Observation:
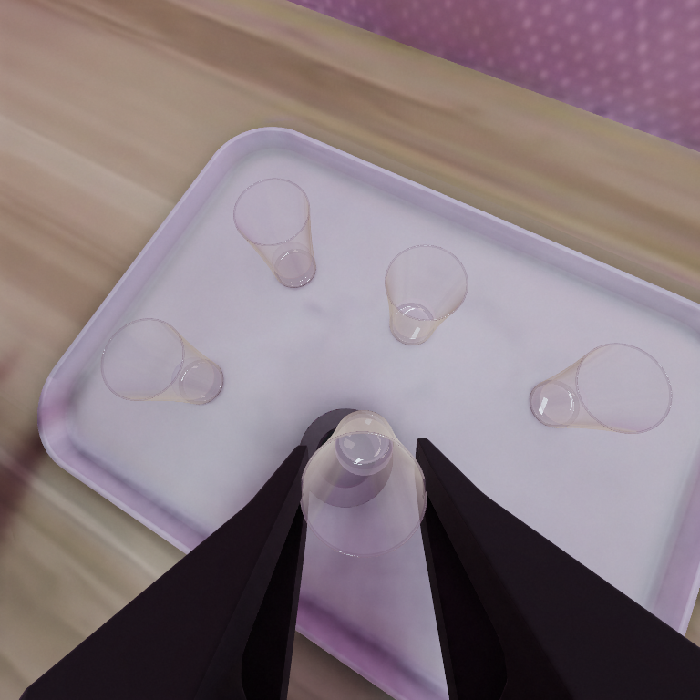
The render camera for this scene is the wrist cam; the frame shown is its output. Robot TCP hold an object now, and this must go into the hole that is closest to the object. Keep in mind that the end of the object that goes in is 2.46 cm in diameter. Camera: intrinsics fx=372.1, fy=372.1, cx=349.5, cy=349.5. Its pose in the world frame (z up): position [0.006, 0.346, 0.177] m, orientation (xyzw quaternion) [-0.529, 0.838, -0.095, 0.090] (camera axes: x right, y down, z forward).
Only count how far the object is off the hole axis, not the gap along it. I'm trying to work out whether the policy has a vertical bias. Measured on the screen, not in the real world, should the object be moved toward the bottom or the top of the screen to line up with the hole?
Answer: Bottom
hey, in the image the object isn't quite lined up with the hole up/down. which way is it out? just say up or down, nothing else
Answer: up
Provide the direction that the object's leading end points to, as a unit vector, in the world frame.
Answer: [0.26, -0.12, -0.96]
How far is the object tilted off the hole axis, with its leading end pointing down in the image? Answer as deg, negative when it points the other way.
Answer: -16
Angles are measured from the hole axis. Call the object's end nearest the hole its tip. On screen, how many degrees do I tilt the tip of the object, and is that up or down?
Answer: 16°, down
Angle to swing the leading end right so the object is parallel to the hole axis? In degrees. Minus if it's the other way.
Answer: 0
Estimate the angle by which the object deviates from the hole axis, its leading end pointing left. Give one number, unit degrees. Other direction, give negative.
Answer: 0
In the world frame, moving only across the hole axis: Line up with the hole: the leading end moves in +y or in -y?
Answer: +y
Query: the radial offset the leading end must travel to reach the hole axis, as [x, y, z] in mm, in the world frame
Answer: [-3.0, 10.4, 0.0]
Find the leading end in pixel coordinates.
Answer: (364, 438)
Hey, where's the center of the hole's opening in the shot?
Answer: (345, 456)
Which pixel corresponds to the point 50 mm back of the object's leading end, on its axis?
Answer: (362, 487)
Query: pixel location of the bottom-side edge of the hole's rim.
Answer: (345, 488)
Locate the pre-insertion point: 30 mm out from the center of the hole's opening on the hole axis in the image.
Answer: (339, 458)
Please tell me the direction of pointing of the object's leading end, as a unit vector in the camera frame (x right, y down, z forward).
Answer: [0.05, -0.03, 1.00]
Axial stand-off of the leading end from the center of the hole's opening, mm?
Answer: Can't tell exactly from nearly end-on: about 3 to 21 mm. A side view would help.
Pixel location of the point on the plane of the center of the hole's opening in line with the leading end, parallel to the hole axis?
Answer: (364, 439)
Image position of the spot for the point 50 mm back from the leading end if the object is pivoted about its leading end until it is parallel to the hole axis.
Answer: (361, 434)
